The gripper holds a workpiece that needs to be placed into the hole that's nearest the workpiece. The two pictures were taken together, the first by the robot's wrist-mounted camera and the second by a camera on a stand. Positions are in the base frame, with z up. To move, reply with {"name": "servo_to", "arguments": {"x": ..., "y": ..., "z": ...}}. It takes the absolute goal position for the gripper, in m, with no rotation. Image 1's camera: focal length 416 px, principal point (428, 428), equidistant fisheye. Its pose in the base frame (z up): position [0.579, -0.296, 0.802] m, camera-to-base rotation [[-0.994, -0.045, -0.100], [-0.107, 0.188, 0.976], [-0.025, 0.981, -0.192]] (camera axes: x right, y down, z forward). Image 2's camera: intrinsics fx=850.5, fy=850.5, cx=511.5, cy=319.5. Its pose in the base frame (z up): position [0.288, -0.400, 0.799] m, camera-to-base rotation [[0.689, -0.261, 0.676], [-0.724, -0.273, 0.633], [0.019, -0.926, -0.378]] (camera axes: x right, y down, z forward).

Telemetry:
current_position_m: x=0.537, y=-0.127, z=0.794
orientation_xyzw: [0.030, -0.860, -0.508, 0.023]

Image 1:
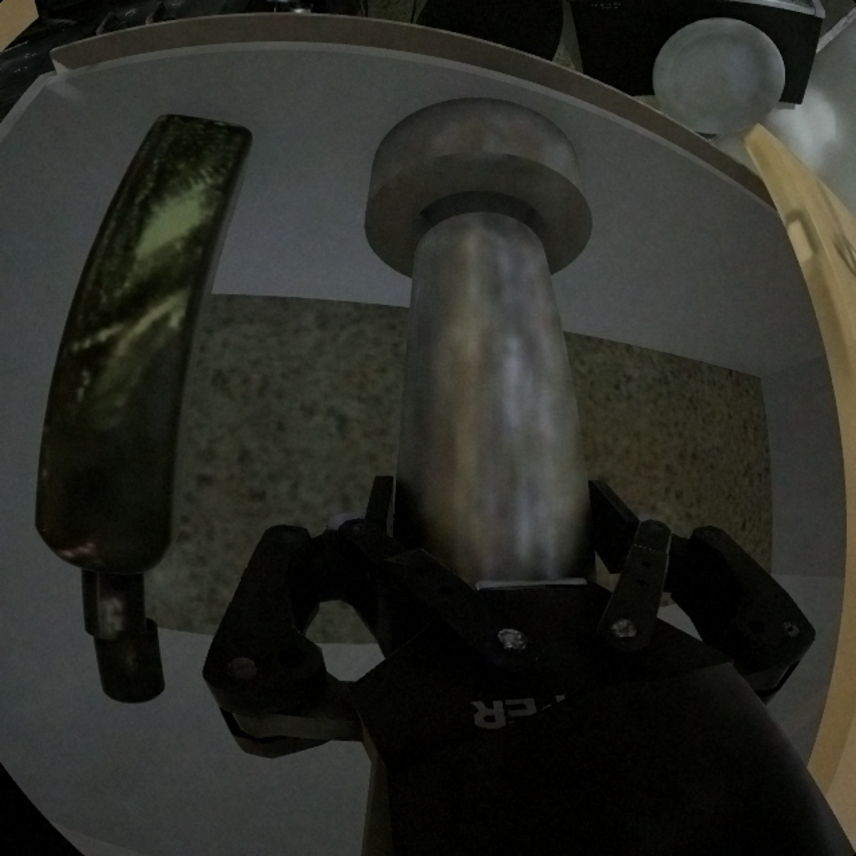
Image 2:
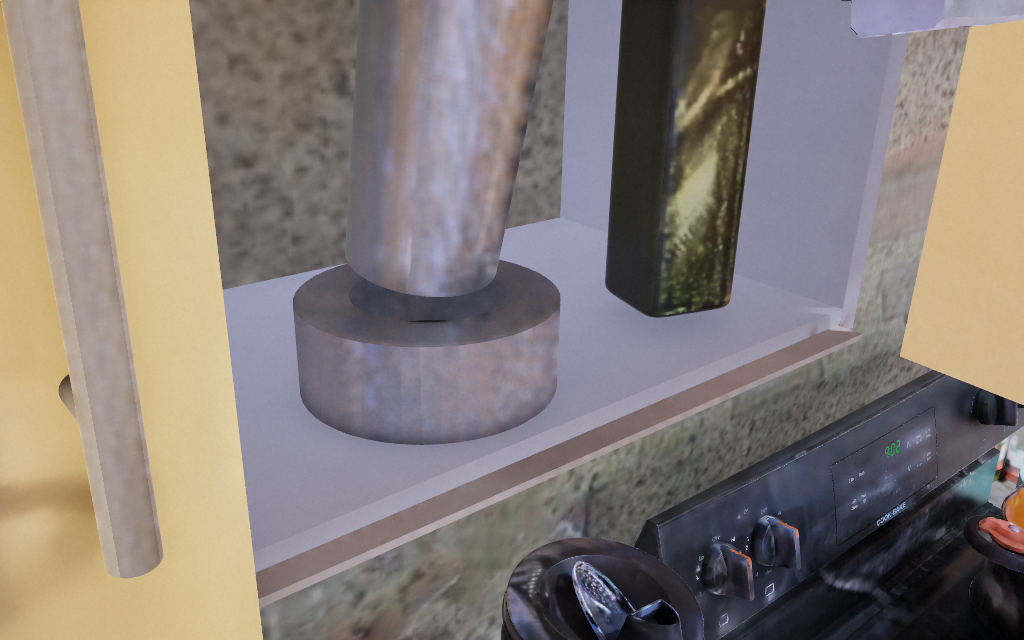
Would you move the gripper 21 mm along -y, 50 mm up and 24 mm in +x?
{"name": "servo_to", "arguments": {"x": 0.561, "y": -0.148, "z": 0.844}}
